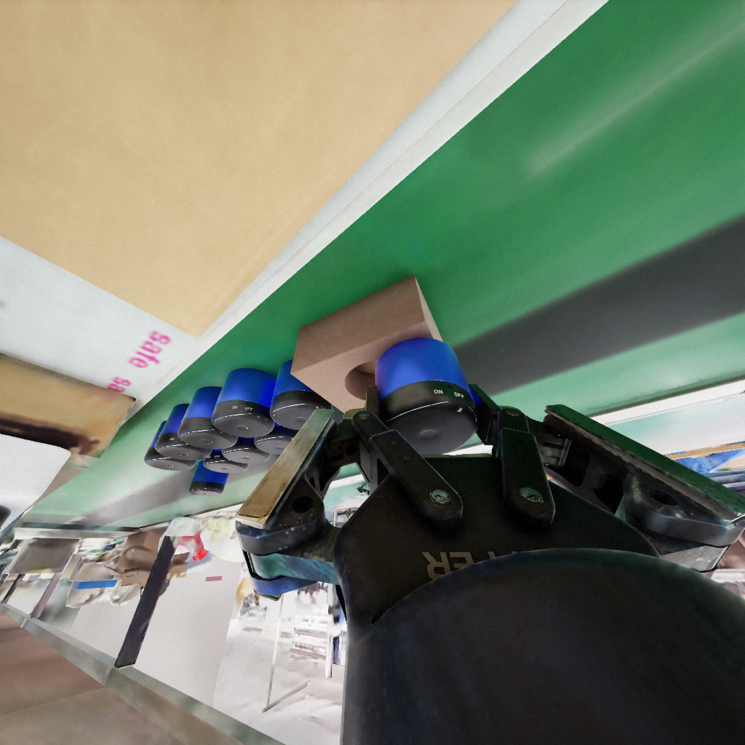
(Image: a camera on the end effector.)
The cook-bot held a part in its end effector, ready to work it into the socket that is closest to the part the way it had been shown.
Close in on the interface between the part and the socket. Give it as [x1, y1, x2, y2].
[250, 230, 540, 520]
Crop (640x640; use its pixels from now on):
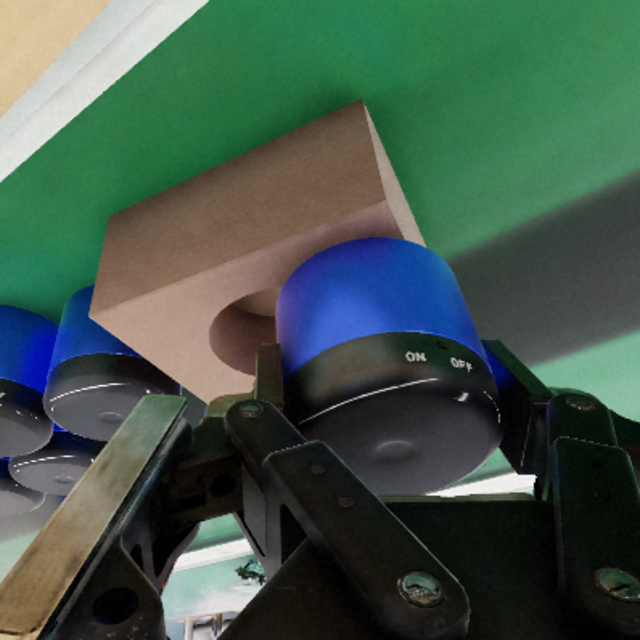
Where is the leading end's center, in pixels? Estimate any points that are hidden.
[365, 309]
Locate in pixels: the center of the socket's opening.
[290, 338]
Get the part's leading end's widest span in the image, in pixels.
184 px
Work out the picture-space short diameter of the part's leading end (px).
130 px
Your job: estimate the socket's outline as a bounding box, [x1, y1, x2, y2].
[208, 286, 372, 379]
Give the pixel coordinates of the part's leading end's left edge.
[276, 319]
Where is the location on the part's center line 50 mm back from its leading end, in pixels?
[391, 440]
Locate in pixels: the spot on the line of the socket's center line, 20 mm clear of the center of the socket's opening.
[293, 386]
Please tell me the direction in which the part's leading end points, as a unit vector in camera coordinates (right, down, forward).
[-0.01, -0.69, 0.72]
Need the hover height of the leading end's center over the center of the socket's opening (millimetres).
5.6 mm
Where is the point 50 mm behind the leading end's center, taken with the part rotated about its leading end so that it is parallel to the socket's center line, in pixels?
[390, 454]
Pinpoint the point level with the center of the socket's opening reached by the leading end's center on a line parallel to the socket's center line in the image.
[363, 296]
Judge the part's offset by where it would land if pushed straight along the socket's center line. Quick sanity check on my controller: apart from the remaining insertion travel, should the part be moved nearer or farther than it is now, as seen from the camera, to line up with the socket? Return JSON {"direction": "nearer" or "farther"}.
{"direction": "farther"}
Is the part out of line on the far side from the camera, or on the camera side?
On the camera side, 20.1 mm.
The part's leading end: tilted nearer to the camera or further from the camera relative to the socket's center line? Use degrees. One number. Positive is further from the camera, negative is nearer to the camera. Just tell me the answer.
+9
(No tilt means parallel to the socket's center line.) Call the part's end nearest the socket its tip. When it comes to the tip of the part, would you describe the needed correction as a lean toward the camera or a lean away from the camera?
Toward
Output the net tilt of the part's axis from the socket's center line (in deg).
9 deg
